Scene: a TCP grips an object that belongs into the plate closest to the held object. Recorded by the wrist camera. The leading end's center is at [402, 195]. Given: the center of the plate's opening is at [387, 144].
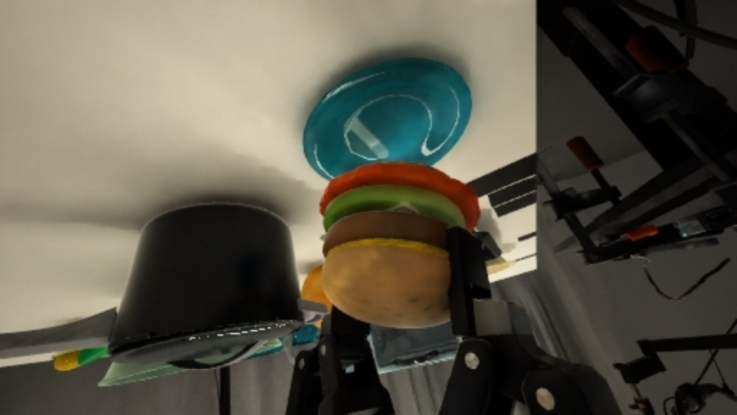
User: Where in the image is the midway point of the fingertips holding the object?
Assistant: [397, 238]
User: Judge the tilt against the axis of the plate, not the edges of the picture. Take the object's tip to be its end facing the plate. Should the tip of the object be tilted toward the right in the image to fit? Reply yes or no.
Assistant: no
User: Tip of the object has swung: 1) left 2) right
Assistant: 2
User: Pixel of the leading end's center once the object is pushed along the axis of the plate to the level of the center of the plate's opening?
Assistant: [386, 145]
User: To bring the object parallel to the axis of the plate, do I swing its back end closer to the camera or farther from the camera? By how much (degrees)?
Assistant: 9° farther
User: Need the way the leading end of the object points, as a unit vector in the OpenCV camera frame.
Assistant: [0.12, -0.86, 0.50]
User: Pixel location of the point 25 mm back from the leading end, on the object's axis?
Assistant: [400, 237]
